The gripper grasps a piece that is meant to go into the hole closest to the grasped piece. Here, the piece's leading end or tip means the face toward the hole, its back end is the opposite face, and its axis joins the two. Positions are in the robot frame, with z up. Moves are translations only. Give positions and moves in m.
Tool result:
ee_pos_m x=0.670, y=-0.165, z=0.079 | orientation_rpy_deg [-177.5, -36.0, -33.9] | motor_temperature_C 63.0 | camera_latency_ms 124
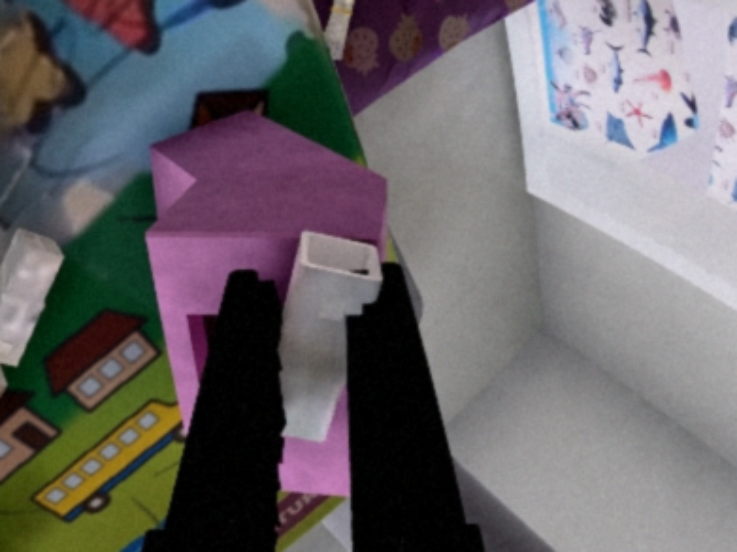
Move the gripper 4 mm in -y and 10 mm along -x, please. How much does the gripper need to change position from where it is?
x=-0.010, y=-0.004, z=0.000

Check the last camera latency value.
124 ms
